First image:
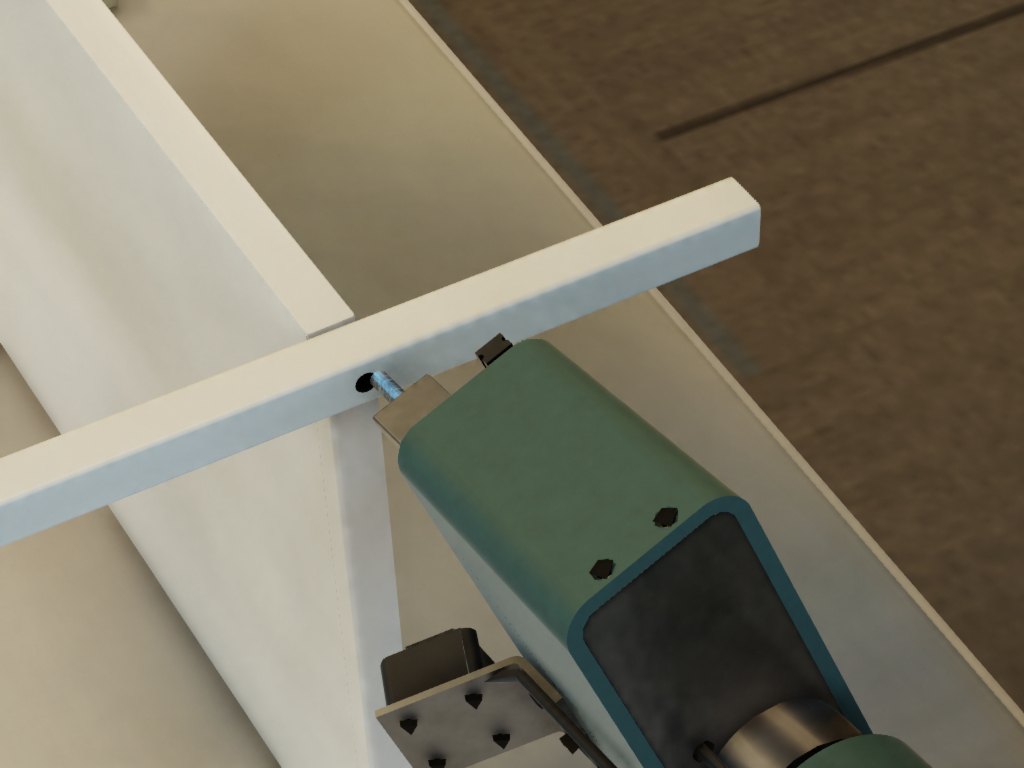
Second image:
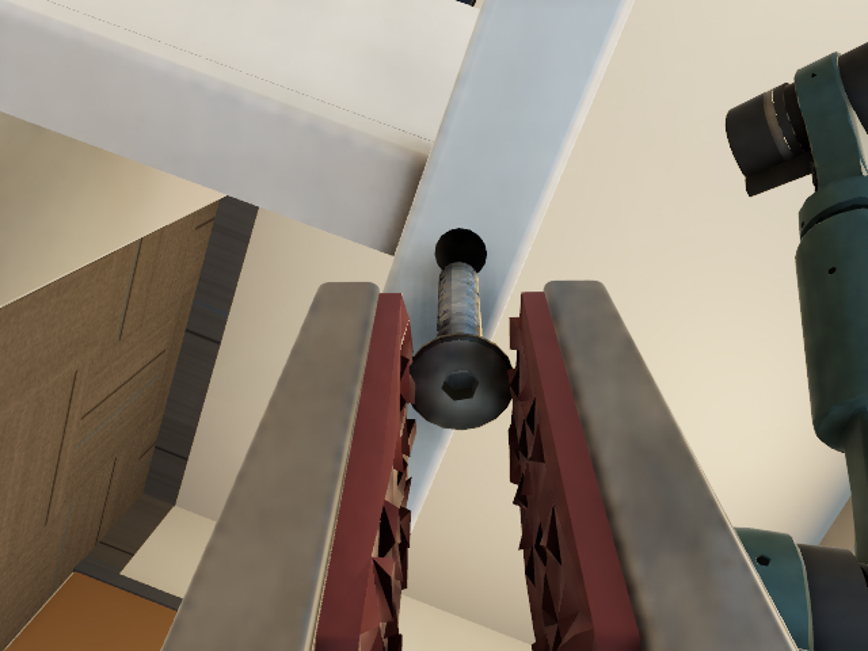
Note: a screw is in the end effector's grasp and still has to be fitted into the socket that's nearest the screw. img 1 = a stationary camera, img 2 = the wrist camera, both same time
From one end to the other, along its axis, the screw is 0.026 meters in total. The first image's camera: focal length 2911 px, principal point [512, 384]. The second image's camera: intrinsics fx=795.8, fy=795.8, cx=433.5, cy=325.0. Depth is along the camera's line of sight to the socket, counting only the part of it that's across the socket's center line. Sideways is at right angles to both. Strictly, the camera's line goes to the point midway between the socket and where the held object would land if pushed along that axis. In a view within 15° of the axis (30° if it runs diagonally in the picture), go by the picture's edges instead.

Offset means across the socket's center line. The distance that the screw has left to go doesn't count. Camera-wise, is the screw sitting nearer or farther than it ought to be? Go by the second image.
farther

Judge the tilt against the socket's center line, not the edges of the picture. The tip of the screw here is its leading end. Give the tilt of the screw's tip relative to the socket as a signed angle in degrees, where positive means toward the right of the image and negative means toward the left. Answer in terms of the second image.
-8°

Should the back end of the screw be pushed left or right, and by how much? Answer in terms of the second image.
Left, 8°

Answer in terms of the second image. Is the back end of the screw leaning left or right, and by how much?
Right, 8°
